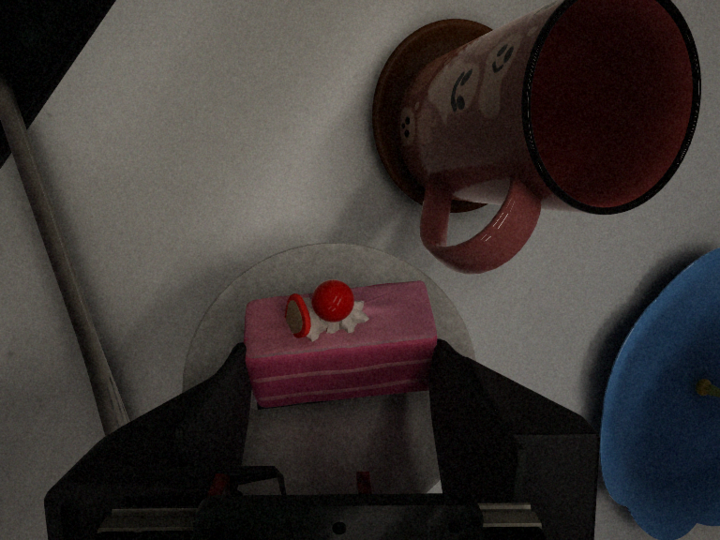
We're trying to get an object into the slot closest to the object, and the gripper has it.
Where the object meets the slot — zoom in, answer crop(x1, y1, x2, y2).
crop(200, 110, 600, 510)
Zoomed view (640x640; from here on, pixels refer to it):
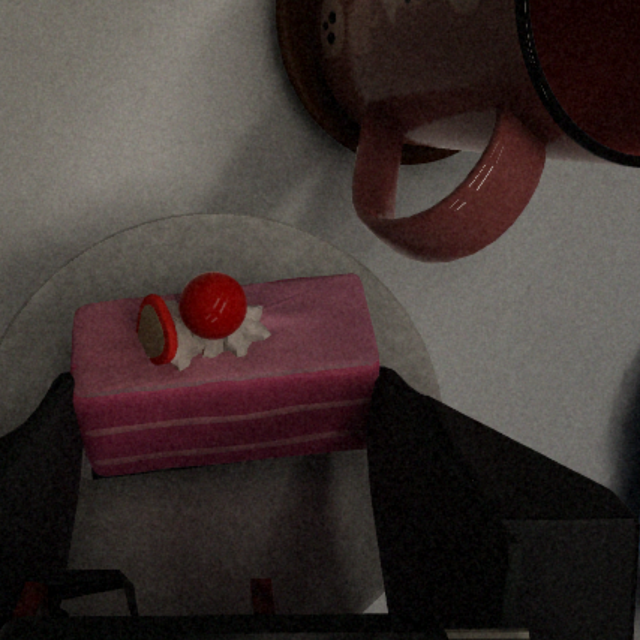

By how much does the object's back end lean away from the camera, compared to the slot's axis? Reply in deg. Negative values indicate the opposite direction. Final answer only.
11.3

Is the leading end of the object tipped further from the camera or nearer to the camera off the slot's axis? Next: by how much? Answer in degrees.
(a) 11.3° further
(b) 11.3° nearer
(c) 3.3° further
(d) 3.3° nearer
b

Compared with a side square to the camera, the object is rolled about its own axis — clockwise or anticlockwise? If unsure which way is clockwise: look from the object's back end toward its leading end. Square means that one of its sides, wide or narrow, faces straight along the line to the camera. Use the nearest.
Clockwise

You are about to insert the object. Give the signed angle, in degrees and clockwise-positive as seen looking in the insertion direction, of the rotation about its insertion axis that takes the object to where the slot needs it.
-1.9°

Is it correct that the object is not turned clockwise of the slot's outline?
No

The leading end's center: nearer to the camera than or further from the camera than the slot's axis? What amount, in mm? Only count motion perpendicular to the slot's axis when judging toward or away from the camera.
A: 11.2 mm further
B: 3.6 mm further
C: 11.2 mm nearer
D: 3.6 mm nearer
D

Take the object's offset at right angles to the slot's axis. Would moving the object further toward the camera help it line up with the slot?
No

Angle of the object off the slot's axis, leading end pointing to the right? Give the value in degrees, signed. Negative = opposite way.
2.1

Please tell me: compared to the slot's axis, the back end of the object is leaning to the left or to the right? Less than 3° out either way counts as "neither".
neither

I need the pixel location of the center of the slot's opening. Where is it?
(210, 406)

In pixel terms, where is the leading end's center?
(227, 413)

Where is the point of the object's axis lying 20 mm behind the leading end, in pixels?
(221, 369)

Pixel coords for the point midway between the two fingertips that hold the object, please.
(228, 421)

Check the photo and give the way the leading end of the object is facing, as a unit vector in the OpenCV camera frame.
[0.04, 0.65, 0.76]

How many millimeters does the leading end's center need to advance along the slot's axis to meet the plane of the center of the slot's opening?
4.1 mm

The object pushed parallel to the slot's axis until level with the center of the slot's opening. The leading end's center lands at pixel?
(227, 418)

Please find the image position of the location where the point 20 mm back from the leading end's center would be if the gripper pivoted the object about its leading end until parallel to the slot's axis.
(225, 385)
